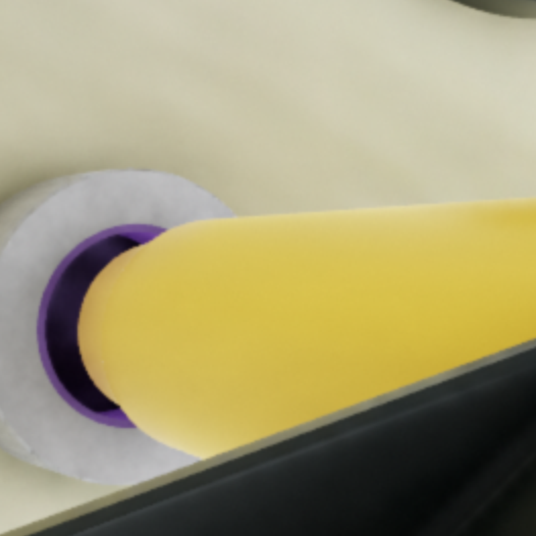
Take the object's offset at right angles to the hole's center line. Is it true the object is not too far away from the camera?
No
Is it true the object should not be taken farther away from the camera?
Yes
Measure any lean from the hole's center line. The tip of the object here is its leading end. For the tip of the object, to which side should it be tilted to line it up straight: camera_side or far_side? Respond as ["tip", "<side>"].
["tip", "camera_side"]
